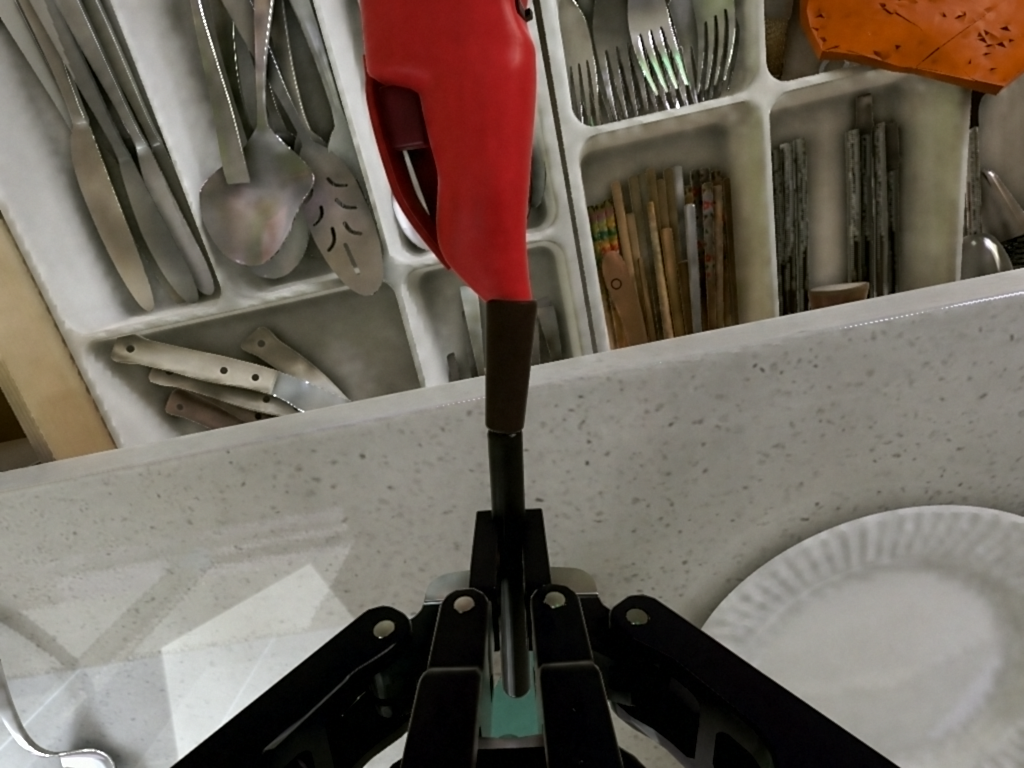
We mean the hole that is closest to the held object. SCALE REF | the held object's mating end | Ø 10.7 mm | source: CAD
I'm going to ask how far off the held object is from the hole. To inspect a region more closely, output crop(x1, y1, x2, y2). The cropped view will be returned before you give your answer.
crop(430, 578, 620, 768)
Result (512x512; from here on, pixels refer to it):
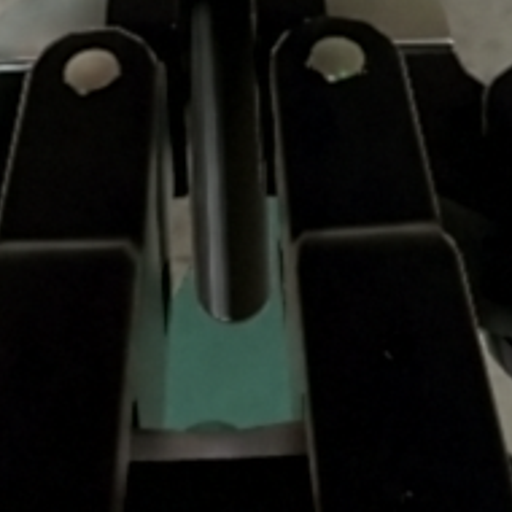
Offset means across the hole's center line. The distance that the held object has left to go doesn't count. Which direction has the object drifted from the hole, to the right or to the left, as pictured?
It has drifted to the right.
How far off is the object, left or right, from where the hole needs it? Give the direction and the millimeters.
4.1 mm right
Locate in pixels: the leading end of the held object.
(233, 295)
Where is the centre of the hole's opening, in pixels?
(211, 468)
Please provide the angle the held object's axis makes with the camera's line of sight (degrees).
39.9
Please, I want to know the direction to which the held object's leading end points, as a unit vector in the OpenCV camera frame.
[0.04, 0.95, 0.31]
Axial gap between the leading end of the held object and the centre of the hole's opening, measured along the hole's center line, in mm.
31.6 mm
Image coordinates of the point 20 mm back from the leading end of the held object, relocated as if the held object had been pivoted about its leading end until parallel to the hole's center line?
(229, 178)
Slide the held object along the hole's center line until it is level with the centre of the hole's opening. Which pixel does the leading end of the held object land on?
(240, 465)
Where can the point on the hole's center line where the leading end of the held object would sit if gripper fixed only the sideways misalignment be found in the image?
(202, 298)
